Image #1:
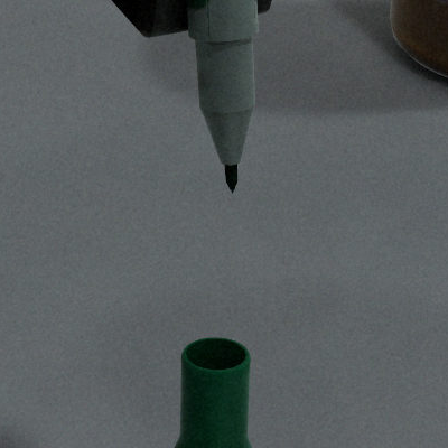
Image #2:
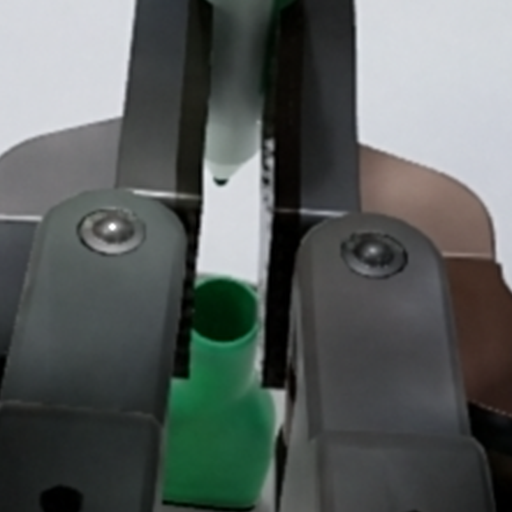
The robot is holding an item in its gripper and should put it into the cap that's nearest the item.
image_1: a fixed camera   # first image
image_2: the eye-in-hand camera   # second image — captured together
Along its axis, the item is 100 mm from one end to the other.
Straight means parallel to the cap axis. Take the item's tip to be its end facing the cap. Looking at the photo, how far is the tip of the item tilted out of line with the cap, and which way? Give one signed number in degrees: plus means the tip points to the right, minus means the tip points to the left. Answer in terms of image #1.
5°
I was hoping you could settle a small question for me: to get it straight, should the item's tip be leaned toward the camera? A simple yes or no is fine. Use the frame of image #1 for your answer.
No
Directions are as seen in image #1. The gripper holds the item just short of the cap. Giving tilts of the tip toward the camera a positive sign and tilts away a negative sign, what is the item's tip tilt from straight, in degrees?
+8°
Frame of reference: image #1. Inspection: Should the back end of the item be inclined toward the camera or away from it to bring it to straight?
The back end should be inclined 8° toward the camera.
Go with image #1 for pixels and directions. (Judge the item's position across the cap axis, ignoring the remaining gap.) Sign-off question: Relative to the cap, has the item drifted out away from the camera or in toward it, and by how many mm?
Out away from the camera, 1.4 mm
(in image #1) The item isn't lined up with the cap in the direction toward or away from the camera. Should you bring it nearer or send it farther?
Nearer
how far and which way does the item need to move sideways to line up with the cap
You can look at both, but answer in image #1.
1.9 mm left
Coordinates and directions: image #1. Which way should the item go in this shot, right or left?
It should go left.
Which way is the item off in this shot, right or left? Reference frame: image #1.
It's off to the right.
